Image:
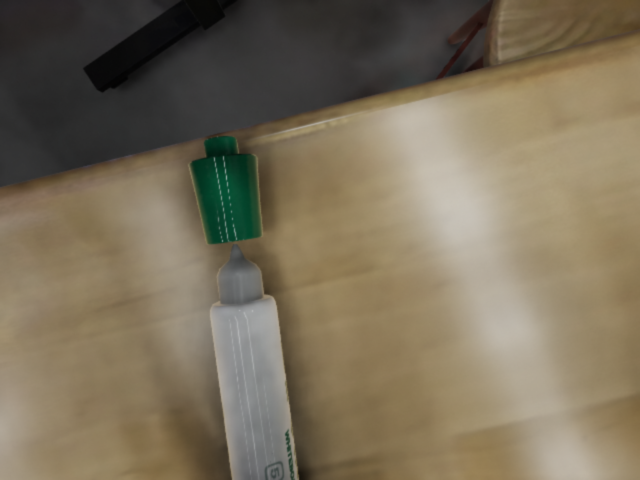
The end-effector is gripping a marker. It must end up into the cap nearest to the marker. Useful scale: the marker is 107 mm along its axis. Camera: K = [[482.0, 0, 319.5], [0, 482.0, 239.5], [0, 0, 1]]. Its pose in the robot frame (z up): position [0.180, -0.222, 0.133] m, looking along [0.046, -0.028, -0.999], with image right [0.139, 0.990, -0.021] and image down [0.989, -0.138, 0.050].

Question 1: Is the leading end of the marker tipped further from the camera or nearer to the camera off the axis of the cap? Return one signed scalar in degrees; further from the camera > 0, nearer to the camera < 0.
1

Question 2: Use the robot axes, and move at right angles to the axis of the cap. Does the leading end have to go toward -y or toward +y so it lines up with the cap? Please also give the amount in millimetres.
-y, 0.2 mm

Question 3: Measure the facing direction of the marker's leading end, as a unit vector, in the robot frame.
[-1.00, 0.02, -0.01]

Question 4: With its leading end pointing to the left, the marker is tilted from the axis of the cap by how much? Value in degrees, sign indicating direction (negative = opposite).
-1

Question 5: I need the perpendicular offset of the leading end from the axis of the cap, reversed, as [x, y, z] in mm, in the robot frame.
[0.0, -0.2, -1.6]

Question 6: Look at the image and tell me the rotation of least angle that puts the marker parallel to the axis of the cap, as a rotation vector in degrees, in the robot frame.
[0, 1, 1]
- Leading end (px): [235, 244]
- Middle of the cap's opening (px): [235, 240]
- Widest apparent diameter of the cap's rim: 52 px
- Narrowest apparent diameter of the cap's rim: 2 px
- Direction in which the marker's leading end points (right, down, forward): [-0.12, -0.99, -0.04]
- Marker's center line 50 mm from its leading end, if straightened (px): [262, 426]
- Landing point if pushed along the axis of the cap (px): [234, 240]
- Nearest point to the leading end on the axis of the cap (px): [235, 243]
